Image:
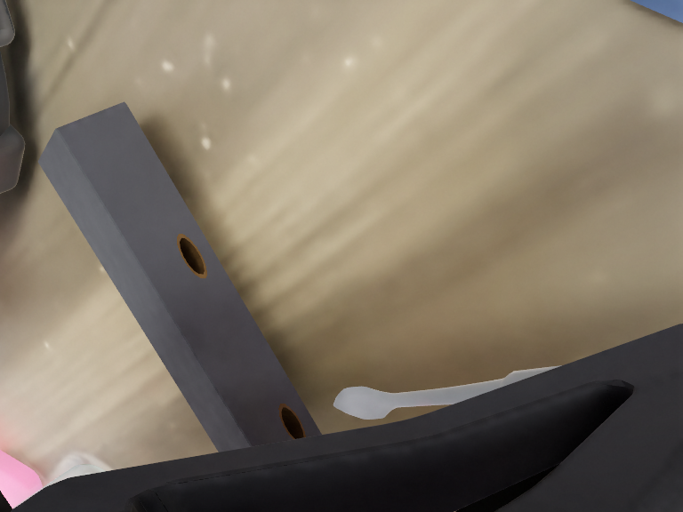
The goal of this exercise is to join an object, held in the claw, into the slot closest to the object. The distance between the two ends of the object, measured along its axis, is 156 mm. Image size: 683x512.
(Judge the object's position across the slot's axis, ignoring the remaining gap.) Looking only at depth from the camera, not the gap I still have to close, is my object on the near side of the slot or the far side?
It's on the near side.
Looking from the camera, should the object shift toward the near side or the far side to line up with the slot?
Far side
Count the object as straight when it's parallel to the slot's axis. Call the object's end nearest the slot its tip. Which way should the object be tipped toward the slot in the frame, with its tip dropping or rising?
rising
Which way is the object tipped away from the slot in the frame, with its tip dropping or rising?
dropping
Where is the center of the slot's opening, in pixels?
(292, 424)
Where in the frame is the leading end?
(333, 405)
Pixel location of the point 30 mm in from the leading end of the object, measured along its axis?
(427, 397)
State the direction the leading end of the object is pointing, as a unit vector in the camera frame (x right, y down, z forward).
[-0.53, 0.24, 0.81]
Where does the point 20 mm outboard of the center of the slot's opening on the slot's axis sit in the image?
(338, 429)
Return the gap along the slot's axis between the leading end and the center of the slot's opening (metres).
0.023 m
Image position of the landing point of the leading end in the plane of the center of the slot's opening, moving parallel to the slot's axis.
(281, 403)
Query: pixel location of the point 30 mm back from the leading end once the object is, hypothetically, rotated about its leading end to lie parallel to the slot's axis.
(429, 409)
